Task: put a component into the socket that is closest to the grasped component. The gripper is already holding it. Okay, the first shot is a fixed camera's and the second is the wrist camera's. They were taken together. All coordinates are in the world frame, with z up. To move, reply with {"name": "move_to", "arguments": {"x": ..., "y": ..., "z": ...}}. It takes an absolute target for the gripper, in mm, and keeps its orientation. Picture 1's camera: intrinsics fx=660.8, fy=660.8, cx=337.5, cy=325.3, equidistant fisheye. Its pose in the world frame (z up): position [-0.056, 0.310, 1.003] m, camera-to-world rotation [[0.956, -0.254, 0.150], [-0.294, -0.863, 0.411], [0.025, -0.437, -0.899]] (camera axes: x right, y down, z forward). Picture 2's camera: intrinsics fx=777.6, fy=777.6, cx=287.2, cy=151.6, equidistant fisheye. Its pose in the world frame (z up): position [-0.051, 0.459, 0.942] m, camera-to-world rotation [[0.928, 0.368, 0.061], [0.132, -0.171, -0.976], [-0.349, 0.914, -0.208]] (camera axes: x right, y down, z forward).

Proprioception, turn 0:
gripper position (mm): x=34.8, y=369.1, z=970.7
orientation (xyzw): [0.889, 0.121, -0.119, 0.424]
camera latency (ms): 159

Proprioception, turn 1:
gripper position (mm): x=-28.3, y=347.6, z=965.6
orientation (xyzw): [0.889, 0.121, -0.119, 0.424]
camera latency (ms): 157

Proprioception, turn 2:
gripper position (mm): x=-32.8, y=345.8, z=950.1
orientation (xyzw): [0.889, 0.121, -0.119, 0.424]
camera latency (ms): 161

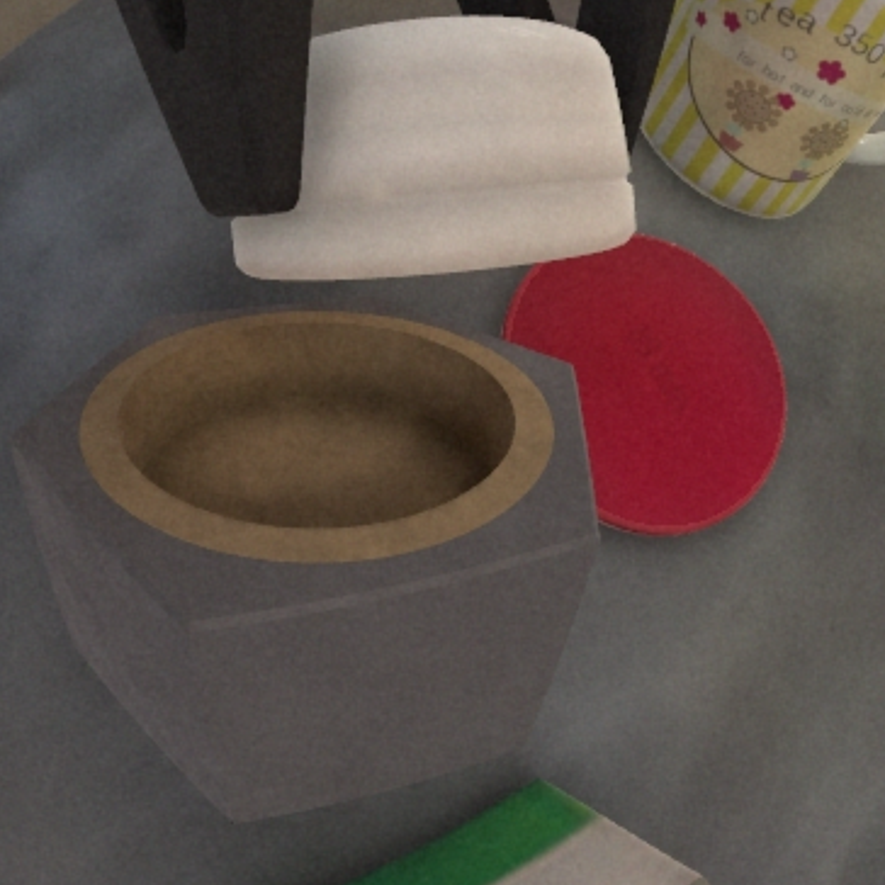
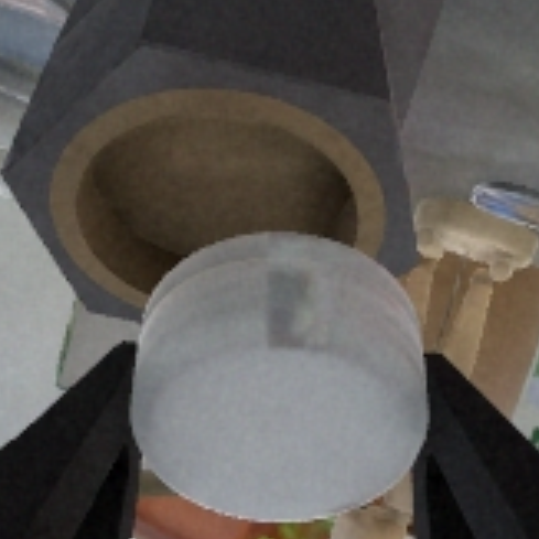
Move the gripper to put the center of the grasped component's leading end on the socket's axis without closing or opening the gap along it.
{"name": "move_to", "arguments": {"x": -44.8, "y": 349.7, "z": 949.9}}

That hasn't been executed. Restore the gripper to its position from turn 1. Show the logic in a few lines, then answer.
Now at x=-32.8, y=345.8, z=950.1
Move by x=4.5, y=1.8, z=15.5
x: -32.8 + 4.5 = -28.3
y: 345.8 + 1.8 = 347.6
z: 950.1 + 15.5 = 965.6
Answer: {"name": "move_to", "arguments": {"x": -28.3, "y": 347.6, "z": 965.6}}

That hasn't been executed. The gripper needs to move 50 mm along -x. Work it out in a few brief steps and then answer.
Now at x=-32.8, y=345.8, z=950.1
Move by x=-50.0, y=0.0, z=0.0
x: -32.8 - 50.0 = -82.8
y: 345.8 + 0.0 = 345.8
z: 950.1 + 0.0 = 950.1
Answer: {"name": "move_to", "arguments": {"x": -82.8, "y": 345.8, "z": 950.1}}
